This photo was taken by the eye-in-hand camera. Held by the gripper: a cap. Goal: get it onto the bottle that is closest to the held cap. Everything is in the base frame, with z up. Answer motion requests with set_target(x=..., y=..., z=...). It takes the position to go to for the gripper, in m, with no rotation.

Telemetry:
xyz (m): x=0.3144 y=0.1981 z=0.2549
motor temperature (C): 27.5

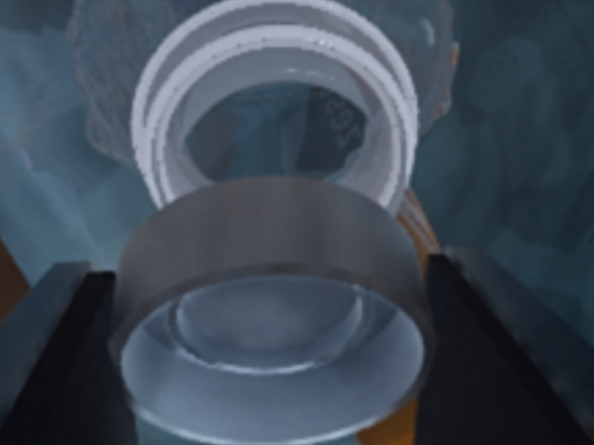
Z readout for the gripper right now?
0.2549 m
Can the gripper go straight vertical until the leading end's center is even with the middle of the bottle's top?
set_target(x=0.3144, y=0.1981, z=0.2449)
